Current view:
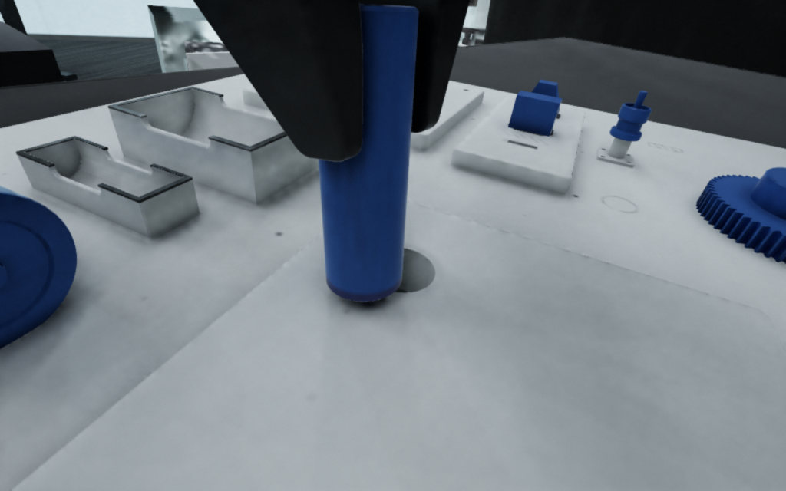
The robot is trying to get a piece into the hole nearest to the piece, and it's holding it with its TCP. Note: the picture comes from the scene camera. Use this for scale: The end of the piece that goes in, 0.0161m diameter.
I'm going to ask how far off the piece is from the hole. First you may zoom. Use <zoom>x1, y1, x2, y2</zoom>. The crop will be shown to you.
<zoom>130, 0, 620, 490</zoom>
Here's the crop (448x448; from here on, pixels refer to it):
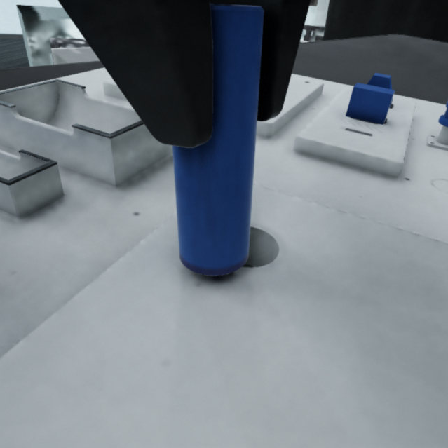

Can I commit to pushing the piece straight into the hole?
Not yet. Tilt the piece's upper end 3° right and 3° closer to the camera, pivoting on its bottom. Shift the piece 7.7 mm right and 8.8 mm farther from the camera. Then push it straight in.

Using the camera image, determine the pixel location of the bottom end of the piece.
[214, 254]

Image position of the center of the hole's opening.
[246, 244]

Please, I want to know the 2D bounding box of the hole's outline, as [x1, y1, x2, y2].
[214, 225, 278, 266]

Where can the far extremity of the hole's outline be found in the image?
[247, 226]

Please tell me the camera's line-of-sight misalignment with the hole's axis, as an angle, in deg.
52°

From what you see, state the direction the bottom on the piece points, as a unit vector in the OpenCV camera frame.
[-0.04, 0.85, 0.53]

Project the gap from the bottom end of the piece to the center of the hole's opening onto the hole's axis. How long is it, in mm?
3.0 mm

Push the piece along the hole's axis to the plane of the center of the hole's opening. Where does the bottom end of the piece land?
[213, 264]
